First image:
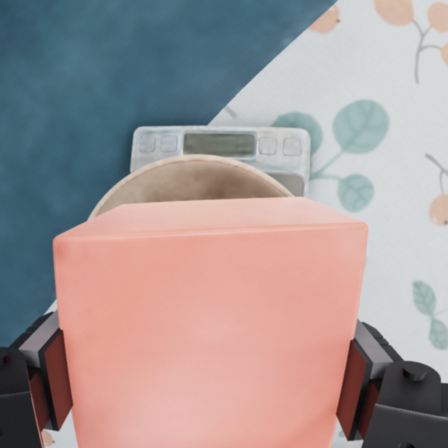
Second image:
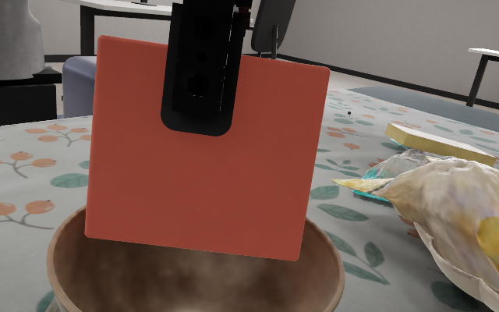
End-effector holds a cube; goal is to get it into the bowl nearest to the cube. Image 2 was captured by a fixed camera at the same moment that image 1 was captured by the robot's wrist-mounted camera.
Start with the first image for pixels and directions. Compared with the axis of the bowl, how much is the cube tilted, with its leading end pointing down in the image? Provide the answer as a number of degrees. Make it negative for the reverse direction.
-1
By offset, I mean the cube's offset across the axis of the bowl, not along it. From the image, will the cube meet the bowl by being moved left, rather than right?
Yes
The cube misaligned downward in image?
No
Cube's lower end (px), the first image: (209, 291)
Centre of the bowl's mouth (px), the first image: (193, 295)
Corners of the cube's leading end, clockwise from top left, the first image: (120, 191), (304, 197), (287, 376), (126, 371)
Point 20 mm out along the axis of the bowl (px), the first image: (181, 311)
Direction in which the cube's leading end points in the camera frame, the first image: [0.00, -0.19, 0.98]
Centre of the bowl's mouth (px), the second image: (202, 242)
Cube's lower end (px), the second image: (195, 215)
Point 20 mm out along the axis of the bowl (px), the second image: (207, 199)
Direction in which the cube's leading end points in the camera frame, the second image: [-0.14, 0.97, 0.18]
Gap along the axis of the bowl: 8 mm
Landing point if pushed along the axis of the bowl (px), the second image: (193, 231)
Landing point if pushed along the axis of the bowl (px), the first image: (212, 286)
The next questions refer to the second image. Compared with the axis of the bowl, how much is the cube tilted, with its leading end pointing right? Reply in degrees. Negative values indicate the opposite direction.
-1
